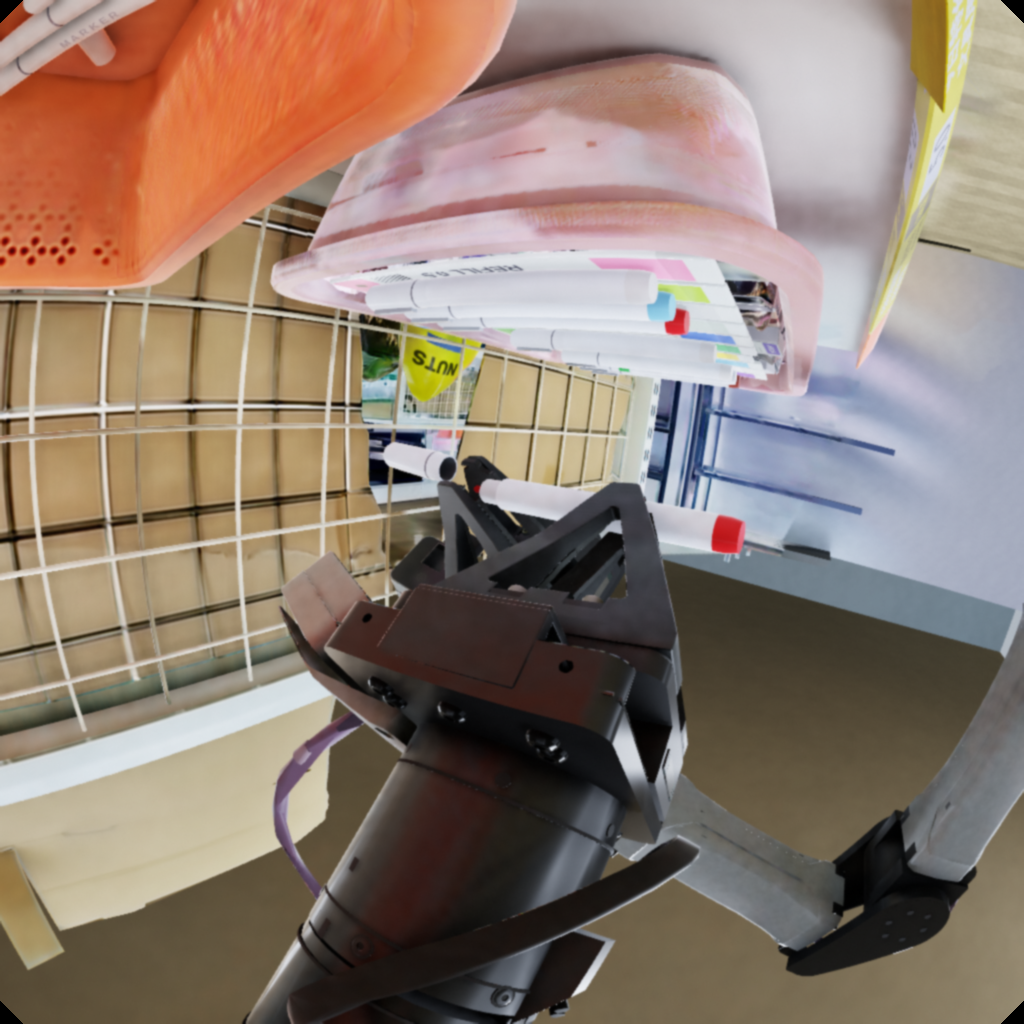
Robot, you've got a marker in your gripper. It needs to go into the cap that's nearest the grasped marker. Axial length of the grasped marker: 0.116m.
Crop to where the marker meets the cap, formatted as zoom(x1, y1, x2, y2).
zoom(390, 420, 540, 570)
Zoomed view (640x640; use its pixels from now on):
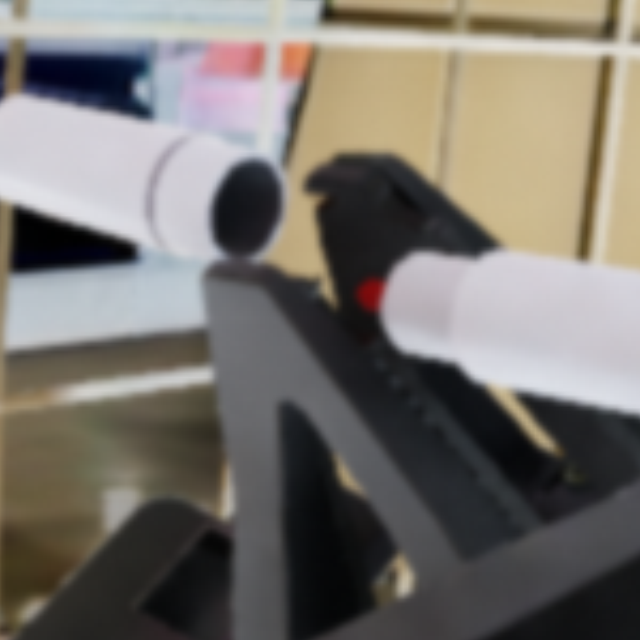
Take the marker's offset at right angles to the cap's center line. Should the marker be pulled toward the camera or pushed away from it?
pushed
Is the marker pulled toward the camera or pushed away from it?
pulled
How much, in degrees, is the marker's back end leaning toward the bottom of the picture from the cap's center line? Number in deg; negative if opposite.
-5
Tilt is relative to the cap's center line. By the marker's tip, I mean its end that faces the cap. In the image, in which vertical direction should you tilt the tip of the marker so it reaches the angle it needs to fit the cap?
Up
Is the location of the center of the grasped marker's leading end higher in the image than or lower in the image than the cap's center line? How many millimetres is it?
5.2 mm lower
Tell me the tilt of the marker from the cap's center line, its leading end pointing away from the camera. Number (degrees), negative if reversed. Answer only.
4
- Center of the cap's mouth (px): (246, 209)
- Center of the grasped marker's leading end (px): (360, 292)
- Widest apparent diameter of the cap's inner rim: 104 px
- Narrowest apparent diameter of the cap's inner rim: 70 px
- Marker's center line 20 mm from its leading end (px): (509, 319)
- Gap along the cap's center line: 20.2 mm
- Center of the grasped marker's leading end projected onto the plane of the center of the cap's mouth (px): (223, 252)
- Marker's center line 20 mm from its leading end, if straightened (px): (513, 337)
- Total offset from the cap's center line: 5.6 mm
